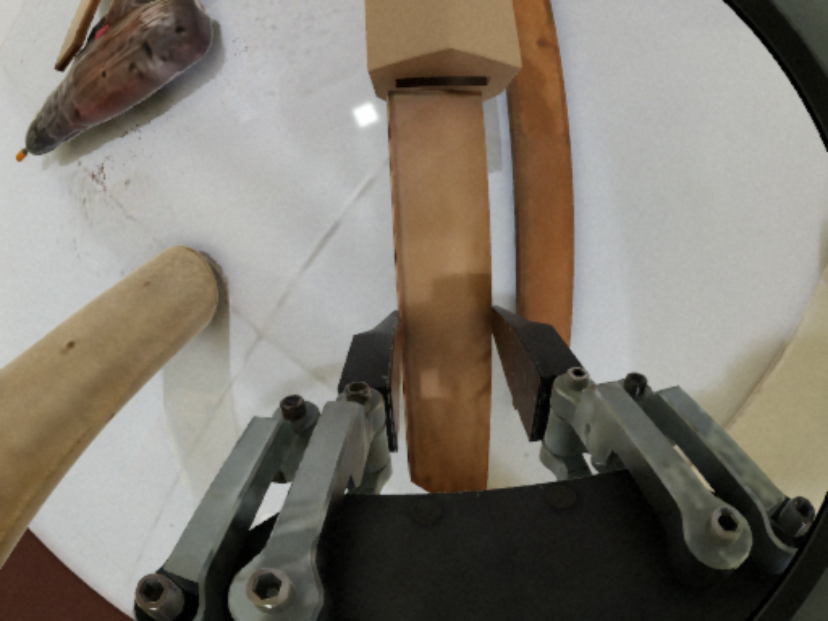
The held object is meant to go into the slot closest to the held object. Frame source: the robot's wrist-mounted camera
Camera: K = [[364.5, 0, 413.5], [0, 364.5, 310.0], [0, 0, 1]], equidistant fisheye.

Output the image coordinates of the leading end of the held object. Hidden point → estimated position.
[433, 92]
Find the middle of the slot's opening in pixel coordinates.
[442, 81]
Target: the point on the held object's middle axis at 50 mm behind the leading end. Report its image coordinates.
[442, 224]
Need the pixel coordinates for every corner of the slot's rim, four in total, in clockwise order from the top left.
[394, 79], [492, 76], [487, 85], [395, 88]
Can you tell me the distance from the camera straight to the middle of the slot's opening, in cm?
14.3 cm
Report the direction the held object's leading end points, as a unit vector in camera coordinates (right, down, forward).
[-0.05, -0.98, -0.21]
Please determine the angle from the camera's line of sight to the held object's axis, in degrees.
68°
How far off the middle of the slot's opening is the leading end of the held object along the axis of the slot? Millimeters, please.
5 mm
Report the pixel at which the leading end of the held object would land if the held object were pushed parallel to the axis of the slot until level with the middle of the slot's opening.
[432, 81]
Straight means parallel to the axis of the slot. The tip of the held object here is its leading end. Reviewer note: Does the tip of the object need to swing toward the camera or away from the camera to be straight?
The tip needs to swing 3° toward the camera.
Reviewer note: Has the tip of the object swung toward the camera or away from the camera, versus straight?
The tip has swung 3° away from the camera.
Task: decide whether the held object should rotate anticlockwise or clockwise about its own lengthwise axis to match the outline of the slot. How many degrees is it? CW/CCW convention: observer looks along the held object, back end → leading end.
Anticlockwise, 9°
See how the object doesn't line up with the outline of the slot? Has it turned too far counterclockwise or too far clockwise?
clockwise
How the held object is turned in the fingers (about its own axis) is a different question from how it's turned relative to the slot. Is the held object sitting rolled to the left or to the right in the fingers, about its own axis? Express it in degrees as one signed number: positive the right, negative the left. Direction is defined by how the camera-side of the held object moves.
9
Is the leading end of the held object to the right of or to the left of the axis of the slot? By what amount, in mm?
Left, 4 mm
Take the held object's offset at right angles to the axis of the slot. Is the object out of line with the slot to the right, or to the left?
left
